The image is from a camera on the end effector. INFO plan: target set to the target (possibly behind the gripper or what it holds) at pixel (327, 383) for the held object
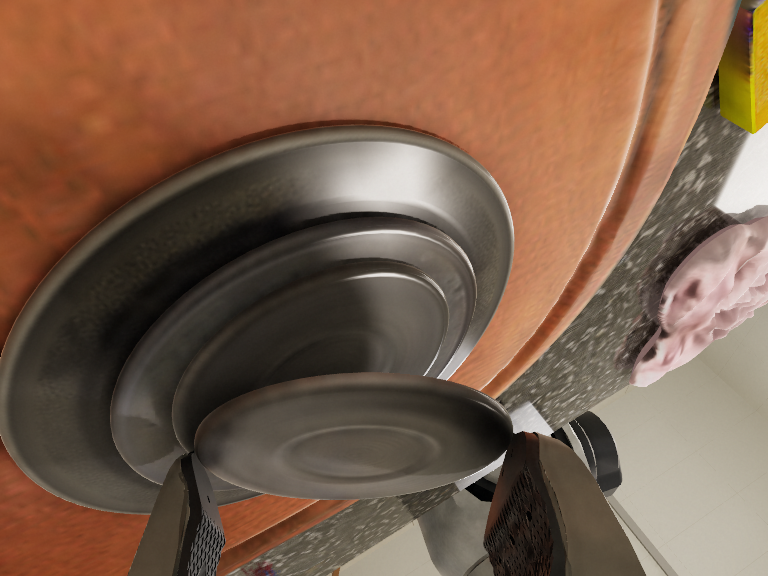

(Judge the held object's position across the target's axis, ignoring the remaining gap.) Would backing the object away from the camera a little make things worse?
Yes
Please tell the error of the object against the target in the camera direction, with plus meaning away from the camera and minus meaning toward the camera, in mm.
+4.1 mm
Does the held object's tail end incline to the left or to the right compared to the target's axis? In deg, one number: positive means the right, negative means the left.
-25
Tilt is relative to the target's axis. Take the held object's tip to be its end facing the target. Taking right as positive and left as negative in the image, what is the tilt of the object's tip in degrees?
25°
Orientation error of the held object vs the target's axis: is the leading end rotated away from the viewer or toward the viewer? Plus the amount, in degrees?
1 degree toward
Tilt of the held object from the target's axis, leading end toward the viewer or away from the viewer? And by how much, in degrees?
1 degree toward
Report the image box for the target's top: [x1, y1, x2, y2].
[176, 272, 448, 472]
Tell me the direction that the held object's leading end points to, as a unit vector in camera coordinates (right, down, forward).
[-0.06, -0.80, 0.59]
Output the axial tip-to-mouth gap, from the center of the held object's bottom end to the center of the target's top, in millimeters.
16.4
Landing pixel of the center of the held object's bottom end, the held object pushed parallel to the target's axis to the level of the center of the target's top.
(328, 391)
